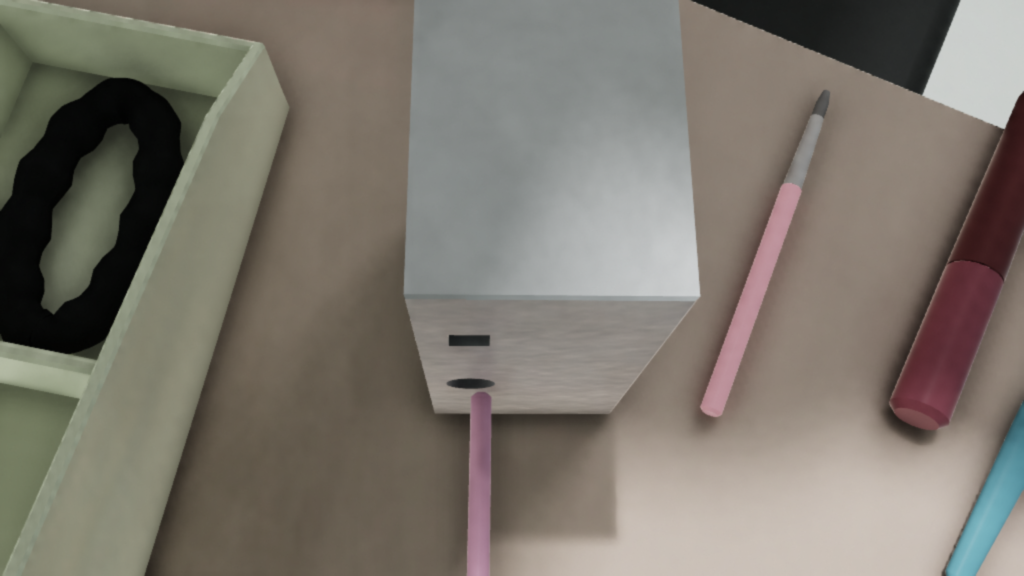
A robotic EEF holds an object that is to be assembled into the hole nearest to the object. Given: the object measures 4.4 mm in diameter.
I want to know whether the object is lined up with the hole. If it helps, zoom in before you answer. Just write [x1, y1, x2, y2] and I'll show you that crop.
[400, 340, 570, 510]
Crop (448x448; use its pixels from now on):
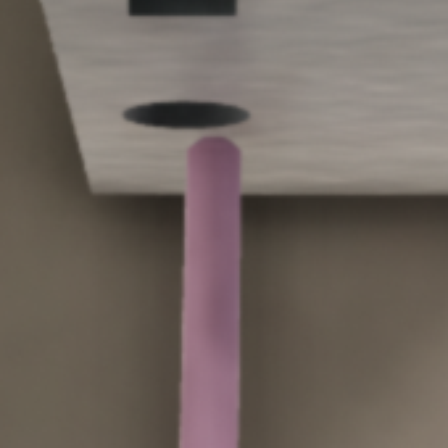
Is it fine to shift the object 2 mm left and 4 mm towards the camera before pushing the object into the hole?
No. Swing the object's tail end 10° away from the camera, pivoting on its leading end. Then make that move, and push it straight in.
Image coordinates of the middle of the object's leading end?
(214, 142)
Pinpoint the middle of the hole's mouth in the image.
(186, 115)
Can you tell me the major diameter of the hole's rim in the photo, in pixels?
128
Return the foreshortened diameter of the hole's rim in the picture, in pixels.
27
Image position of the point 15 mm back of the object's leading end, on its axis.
(211, 323)
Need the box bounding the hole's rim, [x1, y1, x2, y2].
[122, 101, 250, 128]
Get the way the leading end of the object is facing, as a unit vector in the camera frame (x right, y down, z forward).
[0.00, -0.88, 0.48]
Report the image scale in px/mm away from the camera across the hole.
2.7
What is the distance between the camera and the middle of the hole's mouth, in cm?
18.6 cm
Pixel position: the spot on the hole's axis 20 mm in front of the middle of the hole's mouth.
(183, 372)
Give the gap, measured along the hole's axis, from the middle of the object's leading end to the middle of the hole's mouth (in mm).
1
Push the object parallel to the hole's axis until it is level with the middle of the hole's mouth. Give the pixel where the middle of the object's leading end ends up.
(214, 126)
